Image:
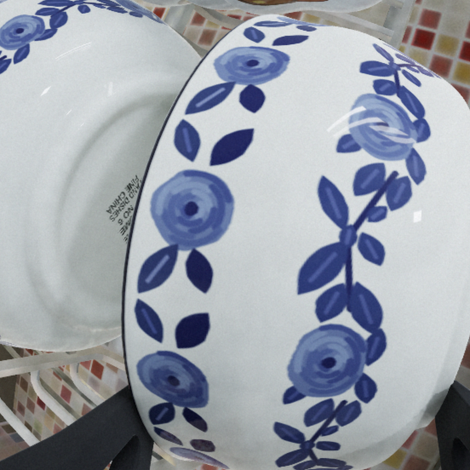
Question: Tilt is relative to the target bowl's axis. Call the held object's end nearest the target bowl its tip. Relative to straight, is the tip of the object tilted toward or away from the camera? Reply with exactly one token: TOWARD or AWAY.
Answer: TOWARD

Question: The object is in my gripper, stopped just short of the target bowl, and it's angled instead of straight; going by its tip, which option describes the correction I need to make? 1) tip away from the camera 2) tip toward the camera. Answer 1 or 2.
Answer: 1

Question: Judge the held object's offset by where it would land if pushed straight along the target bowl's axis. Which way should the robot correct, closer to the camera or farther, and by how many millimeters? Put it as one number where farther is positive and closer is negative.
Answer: -23.4 mm

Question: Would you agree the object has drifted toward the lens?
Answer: No

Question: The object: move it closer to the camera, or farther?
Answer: Closer

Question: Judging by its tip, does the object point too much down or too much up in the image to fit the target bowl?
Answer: down
